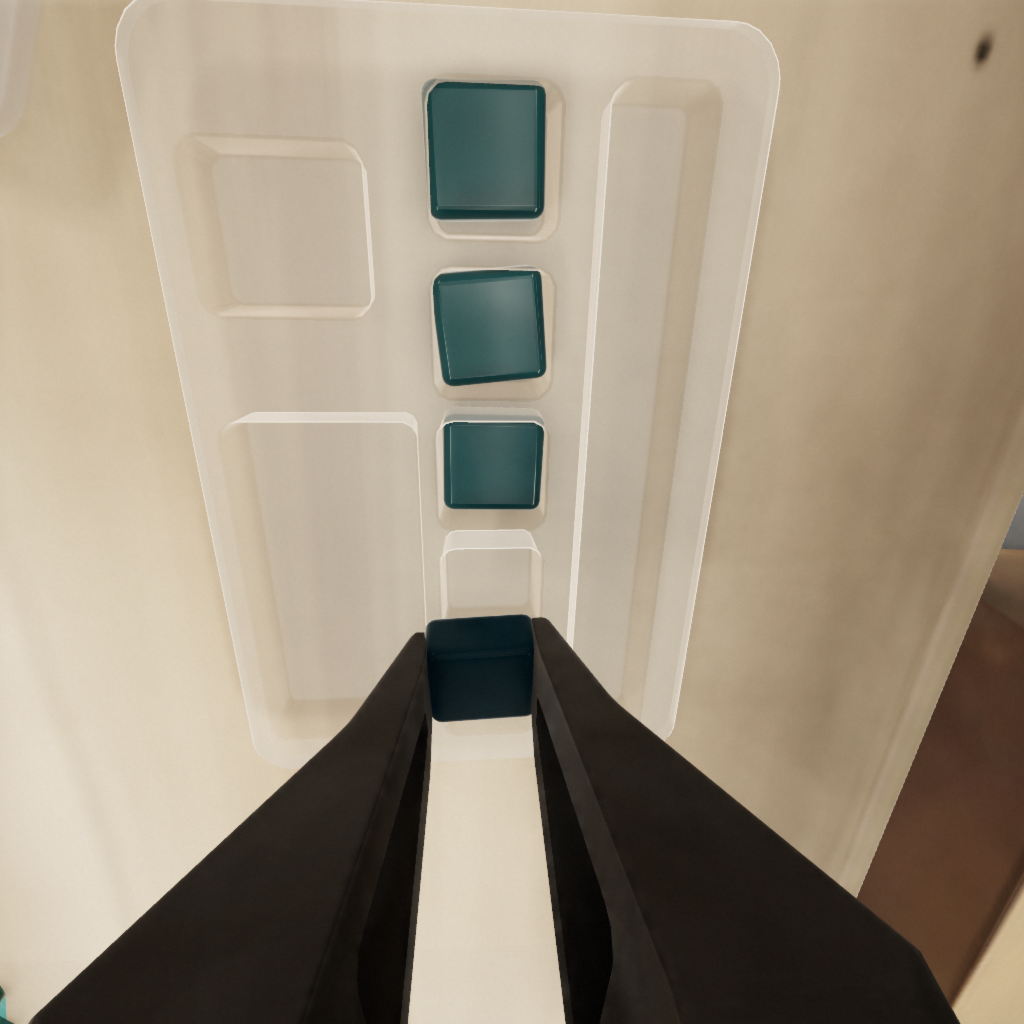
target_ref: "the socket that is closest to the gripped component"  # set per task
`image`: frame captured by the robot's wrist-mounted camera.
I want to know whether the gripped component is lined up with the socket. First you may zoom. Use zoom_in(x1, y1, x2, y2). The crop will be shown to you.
zoom_in(380, 500, 620, 740)
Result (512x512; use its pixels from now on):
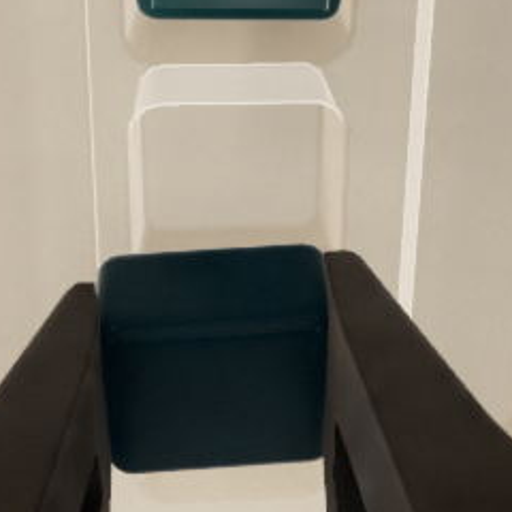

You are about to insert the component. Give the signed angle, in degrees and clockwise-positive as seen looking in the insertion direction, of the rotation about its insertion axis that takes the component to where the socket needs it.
+3°

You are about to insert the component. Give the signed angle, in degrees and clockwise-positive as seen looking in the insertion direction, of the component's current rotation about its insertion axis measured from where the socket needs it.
-3°

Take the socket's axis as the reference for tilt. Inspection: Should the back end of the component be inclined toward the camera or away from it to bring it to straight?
The back end should be inclined 11° toward the camera.

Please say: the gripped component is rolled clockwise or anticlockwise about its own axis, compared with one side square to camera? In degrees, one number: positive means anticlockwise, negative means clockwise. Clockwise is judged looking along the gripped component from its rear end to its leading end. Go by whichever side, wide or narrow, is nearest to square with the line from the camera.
0

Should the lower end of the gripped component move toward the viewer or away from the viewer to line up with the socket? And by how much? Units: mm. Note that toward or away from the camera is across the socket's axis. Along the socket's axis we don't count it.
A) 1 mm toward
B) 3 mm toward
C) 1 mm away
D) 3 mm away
B

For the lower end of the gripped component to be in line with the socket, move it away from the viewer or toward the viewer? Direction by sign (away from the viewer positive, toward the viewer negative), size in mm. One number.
-3

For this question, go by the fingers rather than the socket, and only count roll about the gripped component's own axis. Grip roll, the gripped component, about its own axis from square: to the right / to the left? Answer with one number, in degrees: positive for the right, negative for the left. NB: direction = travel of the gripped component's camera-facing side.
-1

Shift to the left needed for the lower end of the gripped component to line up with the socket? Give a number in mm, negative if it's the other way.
-3

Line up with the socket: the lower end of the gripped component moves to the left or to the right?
Right

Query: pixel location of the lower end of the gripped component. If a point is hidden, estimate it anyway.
[215, 317]

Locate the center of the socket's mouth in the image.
[237, 205]

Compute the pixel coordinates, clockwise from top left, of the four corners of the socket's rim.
[126, 107], [349, 103], [340, 296], [131, 302]

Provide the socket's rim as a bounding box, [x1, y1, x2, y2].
[126, 103, 349, 302]

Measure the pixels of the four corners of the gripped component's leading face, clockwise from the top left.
[96, 245], [325, 232], [322, 382], [114, 395]

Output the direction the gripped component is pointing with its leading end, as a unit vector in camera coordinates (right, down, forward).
[-0.08, -0.57, 0.82]

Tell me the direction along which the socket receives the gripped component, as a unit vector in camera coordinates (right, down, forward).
[-0.08, -0.40, 0.91]

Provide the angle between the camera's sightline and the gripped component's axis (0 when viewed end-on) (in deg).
48

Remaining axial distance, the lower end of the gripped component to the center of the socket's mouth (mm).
15 mm

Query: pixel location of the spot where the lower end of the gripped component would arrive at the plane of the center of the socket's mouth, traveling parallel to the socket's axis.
[210, 229]
